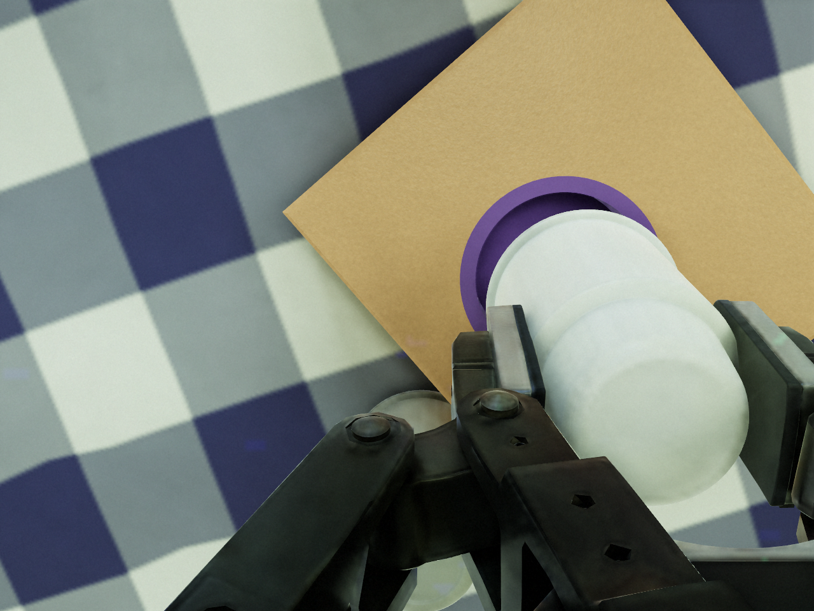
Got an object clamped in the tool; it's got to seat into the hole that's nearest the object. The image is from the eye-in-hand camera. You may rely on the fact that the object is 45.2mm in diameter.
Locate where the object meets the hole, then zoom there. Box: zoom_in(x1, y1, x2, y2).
zoom_in(330, 150, 720, 540)
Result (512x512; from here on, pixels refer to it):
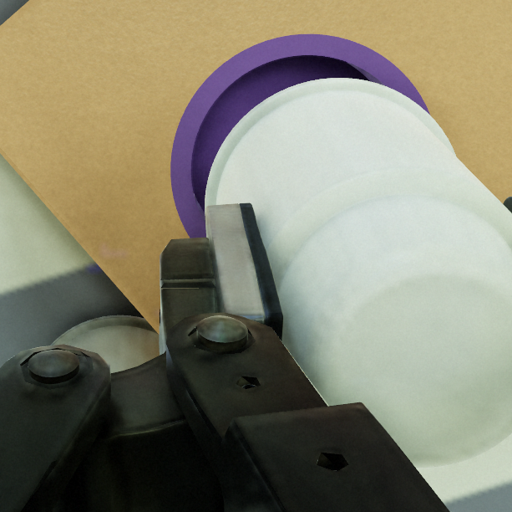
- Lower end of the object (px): x=331, y=202
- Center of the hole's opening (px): x=304, y=169
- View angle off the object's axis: 19°
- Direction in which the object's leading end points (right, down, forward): [0.02, -0.28, 0.96]
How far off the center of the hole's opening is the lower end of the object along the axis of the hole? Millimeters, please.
Hard to tell when looking along the axis: probably 22 to 46 mm. A look from the side would settle it.
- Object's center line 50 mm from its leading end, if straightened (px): x=394, y=275
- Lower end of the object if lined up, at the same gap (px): x=330, y=198
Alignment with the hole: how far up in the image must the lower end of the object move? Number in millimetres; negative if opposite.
1
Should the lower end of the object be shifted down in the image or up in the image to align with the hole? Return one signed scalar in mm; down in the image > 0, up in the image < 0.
-1
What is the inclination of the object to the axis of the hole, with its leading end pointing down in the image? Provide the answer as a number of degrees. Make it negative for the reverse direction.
-5
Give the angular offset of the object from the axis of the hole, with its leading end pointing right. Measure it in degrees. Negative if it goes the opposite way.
0
